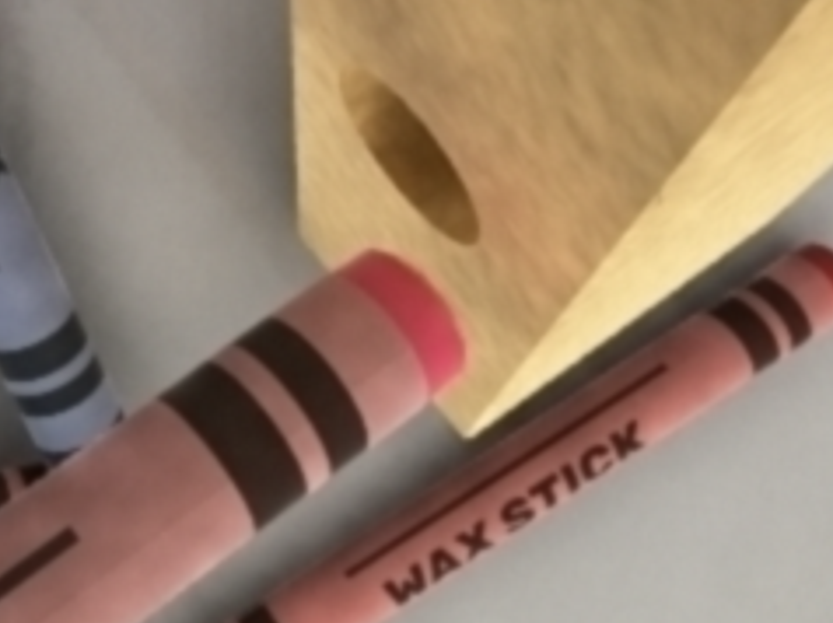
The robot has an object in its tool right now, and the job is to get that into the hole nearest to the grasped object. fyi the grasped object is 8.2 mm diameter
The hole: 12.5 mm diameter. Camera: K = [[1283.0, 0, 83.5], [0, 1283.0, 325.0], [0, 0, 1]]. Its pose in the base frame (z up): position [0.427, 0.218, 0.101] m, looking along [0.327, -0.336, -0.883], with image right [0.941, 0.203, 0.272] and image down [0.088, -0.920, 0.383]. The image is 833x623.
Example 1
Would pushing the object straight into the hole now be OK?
No. Tilt the object's tail end 11° farther from the camera, pivoting on its leading end. Move the object 7 mm up in the image and 7 mm farther from the camera. Then guide it straight in.
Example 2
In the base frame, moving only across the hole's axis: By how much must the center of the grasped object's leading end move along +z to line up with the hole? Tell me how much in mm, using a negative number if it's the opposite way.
-9
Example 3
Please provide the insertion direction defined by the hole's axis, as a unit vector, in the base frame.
[0.71, 0.71, 0.00]
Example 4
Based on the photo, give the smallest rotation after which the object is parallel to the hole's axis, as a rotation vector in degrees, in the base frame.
[6, -6, 6]
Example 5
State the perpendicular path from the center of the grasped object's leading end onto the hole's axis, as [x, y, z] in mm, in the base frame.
[-1.5, 1.5, -9.4]
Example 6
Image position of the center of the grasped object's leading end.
(416, 308)
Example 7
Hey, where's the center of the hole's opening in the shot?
(406, 156)
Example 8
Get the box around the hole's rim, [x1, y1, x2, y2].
[338, 64, 480, 245]
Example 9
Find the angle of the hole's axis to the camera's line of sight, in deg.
75
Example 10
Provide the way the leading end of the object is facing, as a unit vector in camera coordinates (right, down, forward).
[0.81, -0.56, 0.18]
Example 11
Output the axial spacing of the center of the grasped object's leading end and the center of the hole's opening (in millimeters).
6
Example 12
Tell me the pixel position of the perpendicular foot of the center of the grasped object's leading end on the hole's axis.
(318, 220)
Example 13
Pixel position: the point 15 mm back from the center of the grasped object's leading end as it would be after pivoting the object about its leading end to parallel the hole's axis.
(178, 480)
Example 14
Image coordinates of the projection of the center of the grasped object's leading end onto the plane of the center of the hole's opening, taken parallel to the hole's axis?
(514, 237)
